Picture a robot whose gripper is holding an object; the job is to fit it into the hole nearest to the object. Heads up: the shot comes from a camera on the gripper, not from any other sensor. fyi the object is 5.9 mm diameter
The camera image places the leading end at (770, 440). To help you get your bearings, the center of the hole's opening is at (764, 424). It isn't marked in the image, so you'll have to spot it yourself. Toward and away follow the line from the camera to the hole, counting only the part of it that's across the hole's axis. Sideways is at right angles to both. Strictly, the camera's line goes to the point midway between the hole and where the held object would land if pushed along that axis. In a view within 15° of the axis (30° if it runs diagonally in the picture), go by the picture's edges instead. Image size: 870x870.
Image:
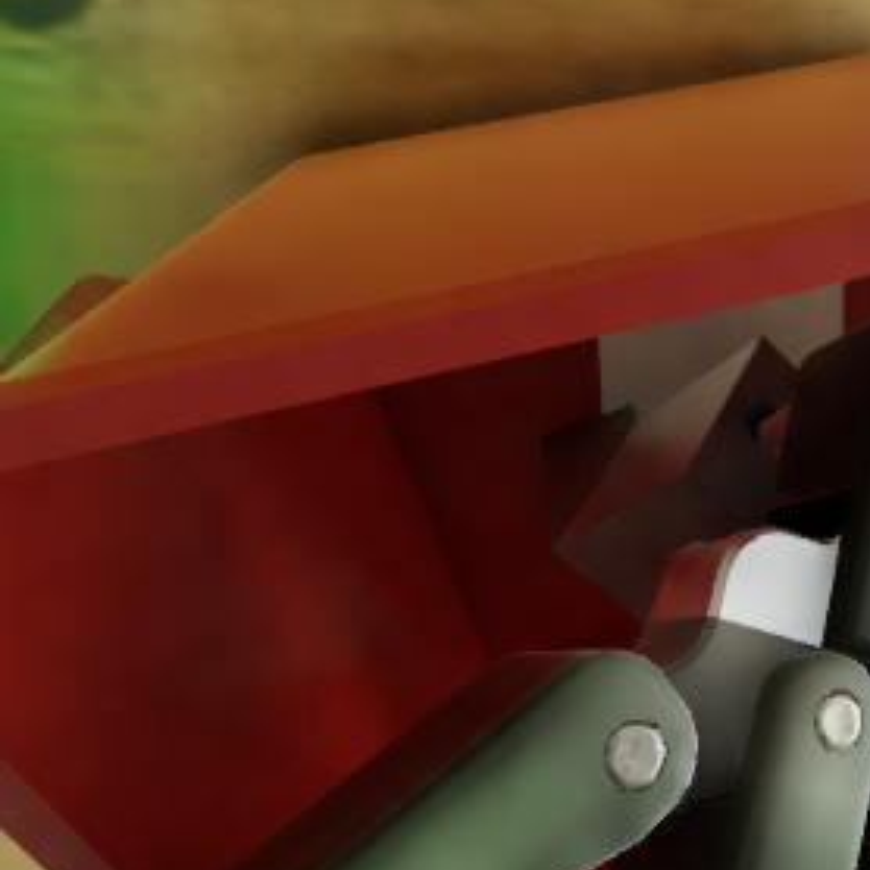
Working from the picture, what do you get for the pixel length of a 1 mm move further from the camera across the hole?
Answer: 4.5
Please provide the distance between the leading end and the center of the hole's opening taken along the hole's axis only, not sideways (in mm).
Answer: 2
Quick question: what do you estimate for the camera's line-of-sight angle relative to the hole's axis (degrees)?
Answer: 48
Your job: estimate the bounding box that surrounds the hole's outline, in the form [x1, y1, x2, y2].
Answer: [744, 400, 784, 448]
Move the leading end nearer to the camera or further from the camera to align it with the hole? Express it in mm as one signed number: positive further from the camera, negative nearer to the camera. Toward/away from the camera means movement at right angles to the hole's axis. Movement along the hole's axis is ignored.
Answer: 3
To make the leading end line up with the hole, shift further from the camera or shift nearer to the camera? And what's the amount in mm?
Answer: 3 mm further
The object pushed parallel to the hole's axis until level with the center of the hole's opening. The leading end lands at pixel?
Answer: (760, 445)
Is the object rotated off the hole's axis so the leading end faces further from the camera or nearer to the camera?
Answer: further
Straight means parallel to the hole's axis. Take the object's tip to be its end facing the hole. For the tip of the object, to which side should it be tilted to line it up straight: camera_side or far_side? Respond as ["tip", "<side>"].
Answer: ["tip", "camera_side"]
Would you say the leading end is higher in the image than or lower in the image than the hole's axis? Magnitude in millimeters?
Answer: 2 mm lower
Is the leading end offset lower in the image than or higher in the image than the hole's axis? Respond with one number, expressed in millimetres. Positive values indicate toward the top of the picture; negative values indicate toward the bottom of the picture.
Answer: -2
